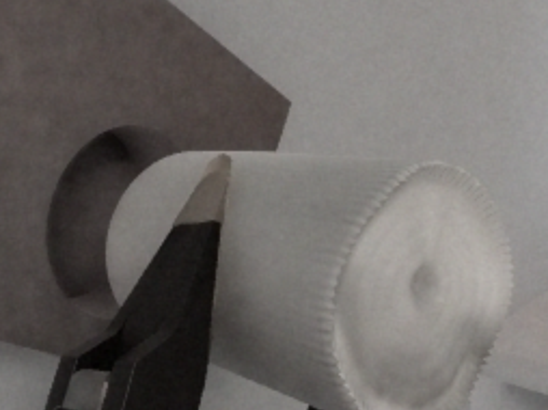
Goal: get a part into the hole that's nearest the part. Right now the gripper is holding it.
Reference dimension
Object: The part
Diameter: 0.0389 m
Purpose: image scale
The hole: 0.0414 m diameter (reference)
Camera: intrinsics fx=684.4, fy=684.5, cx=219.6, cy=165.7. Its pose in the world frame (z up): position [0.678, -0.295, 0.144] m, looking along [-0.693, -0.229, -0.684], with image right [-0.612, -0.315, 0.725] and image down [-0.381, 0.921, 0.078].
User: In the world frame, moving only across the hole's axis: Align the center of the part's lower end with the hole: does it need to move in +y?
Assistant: No
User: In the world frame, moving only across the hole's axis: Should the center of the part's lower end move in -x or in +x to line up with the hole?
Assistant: +x
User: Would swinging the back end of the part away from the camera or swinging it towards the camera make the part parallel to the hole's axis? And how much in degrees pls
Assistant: Away, 13°
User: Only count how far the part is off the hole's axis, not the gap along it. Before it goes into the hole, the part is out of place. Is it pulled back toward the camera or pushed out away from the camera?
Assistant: Pushed out
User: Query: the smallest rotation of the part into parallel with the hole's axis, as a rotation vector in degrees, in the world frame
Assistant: [2, -13, 0]
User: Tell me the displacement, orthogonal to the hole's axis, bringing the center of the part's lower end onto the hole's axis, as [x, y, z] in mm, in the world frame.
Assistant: [6.0, -1.0, 0.0]
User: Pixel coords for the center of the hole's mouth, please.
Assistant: [129, 222]
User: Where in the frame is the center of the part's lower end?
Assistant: [185, 244]
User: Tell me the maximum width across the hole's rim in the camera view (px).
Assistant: 196 px
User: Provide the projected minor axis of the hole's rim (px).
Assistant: 147 px
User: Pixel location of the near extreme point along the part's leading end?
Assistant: [103, 226]
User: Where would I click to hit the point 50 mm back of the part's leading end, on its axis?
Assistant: [362, 283]
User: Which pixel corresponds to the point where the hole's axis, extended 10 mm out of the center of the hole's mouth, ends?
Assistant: [160, 228]
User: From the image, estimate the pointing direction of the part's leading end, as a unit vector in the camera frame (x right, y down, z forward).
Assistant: [-0.56, -0.02, 0.83]
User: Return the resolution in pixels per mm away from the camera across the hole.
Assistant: 3.6
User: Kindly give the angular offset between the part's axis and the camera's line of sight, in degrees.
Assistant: 32°
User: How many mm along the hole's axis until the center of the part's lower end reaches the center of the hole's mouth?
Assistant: 12.0 mm
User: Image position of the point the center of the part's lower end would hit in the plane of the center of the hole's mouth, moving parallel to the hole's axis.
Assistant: [147, 235]
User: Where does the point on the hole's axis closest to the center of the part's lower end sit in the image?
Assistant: [167, 230]
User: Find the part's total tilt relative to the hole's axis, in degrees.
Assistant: 13°
